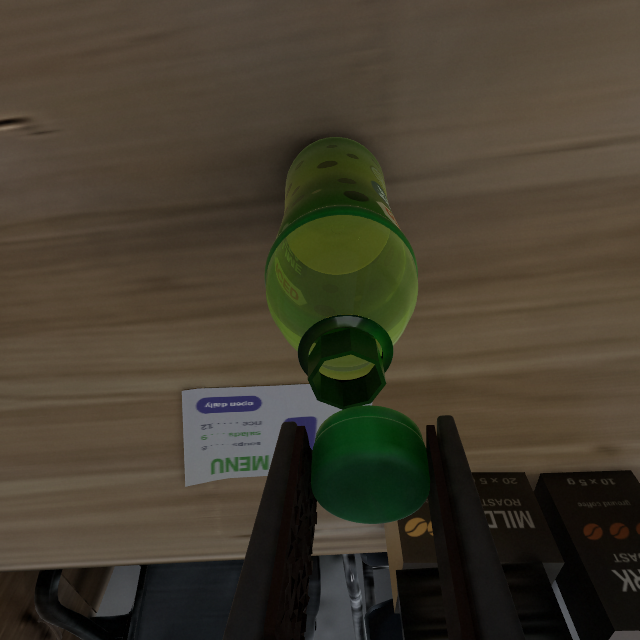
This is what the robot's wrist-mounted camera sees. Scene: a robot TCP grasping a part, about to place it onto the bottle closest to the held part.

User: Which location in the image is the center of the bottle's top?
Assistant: [346, 381]

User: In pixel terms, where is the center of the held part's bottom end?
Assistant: [368, 443]

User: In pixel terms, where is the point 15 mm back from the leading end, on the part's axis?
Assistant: [370, 492]

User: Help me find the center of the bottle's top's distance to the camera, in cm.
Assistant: 14.1 cm

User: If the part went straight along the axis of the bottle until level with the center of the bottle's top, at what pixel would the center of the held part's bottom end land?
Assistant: [362, 385]

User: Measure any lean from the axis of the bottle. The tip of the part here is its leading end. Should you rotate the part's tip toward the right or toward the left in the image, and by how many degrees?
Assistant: Toward the left, 3°

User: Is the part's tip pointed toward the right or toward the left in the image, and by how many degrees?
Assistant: Toward the right, 3°

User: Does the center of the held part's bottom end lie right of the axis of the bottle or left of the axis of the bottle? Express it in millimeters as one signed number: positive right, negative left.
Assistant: 4.7

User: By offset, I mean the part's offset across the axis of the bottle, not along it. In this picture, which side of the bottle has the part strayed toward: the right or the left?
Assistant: It has strayed toward the right.

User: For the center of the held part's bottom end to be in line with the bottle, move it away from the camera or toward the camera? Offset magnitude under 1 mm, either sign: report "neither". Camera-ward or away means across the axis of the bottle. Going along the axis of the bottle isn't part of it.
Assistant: toward

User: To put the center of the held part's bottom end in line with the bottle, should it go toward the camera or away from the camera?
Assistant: toward
